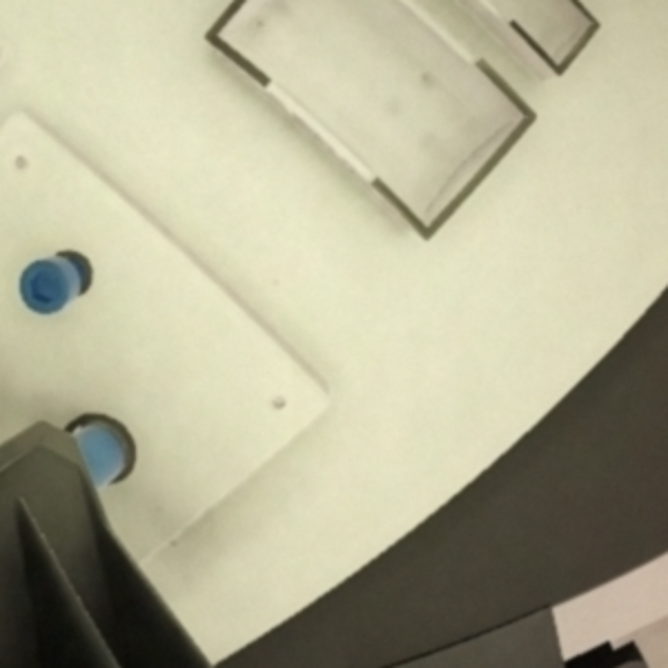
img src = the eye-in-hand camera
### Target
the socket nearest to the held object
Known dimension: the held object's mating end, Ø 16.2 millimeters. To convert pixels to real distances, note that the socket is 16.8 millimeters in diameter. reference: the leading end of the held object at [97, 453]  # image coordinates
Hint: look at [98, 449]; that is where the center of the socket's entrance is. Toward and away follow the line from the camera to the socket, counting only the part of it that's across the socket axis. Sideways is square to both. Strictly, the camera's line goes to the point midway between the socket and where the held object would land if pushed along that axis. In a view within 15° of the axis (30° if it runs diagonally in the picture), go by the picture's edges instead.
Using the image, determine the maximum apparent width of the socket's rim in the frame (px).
62
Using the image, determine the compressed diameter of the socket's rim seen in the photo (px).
53
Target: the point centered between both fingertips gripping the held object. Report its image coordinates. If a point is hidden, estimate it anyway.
[26, 451]
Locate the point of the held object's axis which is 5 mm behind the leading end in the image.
[89, 458]
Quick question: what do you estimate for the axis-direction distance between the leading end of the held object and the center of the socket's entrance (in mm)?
5.3
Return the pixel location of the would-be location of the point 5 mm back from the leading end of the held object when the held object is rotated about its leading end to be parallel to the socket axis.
[91, 461]
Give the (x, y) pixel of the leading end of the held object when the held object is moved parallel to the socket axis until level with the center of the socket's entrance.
[103, 446]
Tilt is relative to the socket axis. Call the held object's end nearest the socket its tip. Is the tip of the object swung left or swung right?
It's swung right.
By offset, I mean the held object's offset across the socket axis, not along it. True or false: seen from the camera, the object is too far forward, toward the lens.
True
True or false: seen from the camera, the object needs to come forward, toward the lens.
False
